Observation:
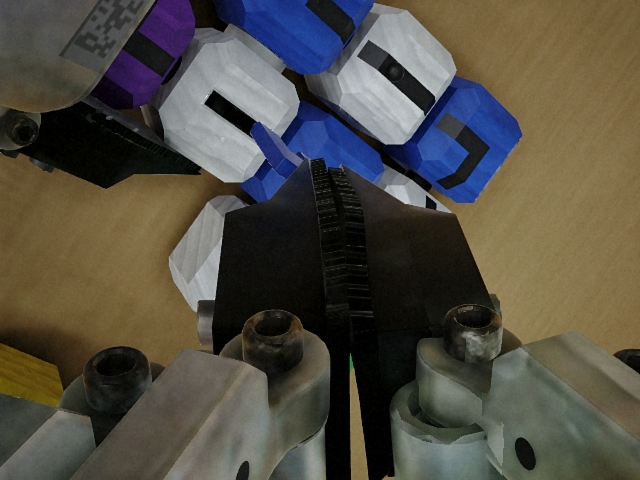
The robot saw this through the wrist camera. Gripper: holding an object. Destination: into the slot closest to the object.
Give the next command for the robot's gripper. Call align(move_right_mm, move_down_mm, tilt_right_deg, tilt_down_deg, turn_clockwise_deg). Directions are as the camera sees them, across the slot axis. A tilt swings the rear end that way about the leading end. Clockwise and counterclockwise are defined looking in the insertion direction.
align(0.7, 1.4, 8, -4, 0)
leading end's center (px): (280, 144)
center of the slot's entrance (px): (237, 117)
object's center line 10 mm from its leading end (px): (294, 162)
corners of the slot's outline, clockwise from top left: (214, 90), (269, 130), (259, 144), (204, 104)
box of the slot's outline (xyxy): [204, 90, 269, 144]
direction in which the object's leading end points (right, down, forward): [-0.29, -0.45, 0.84]
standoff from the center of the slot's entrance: 28 mm
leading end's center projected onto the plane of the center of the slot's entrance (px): (234, 112)
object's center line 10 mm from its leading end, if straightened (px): (301, 158)
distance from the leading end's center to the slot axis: 2 mm
